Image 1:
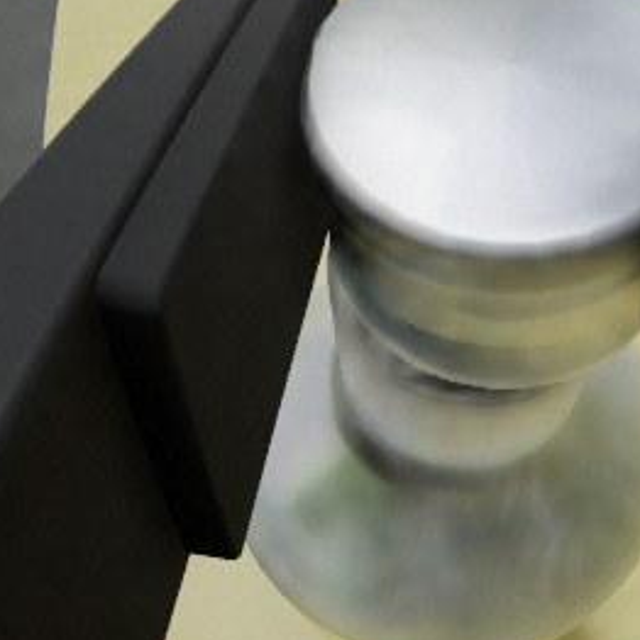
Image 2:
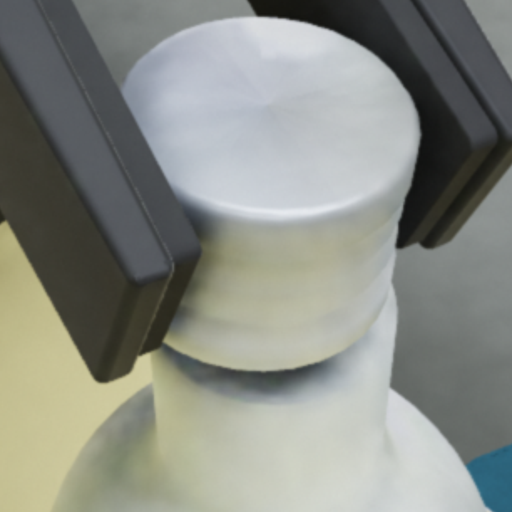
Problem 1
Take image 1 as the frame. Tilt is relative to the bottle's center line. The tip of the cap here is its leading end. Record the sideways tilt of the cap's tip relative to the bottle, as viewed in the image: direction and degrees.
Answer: Right, 4°
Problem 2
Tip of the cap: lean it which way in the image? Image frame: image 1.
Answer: Left
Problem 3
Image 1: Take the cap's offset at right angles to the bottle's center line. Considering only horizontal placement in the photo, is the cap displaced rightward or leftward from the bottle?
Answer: It's displaced rightward.
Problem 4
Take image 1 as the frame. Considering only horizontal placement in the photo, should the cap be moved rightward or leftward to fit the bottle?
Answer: It should be moved leftward.
